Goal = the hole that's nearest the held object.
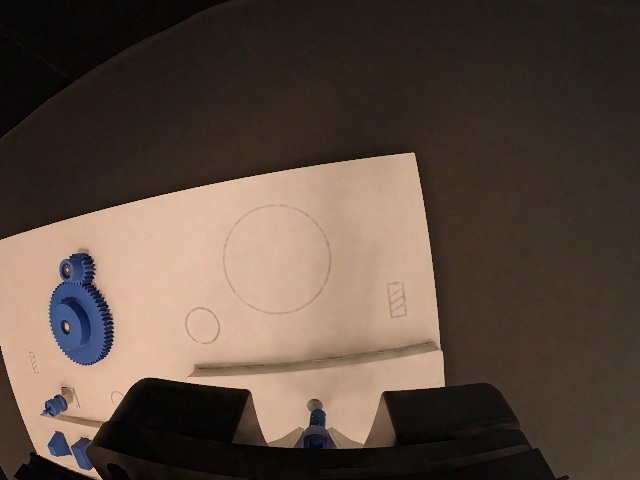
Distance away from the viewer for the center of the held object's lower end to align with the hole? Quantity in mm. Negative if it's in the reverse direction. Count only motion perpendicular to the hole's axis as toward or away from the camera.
-0.5
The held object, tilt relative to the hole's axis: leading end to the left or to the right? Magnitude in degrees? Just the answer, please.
0.5° left
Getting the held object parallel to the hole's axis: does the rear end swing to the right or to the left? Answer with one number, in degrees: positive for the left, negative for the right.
0.5
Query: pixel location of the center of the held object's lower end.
(318, 414)
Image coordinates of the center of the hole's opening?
(314, 405)
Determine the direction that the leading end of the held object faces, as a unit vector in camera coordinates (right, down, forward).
[0.05, -0.02, 1.00]
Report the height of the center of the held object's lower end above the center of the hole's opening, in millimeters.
8.8
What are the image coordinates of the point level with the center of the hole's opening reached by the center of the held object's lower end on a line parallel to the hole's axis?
(319, 407)
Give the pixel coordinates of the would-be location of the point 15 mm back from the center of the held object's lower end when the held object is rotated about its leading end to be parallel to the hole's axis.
(316, 429)
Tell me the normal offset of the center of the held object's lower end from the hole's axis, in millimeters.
2.7
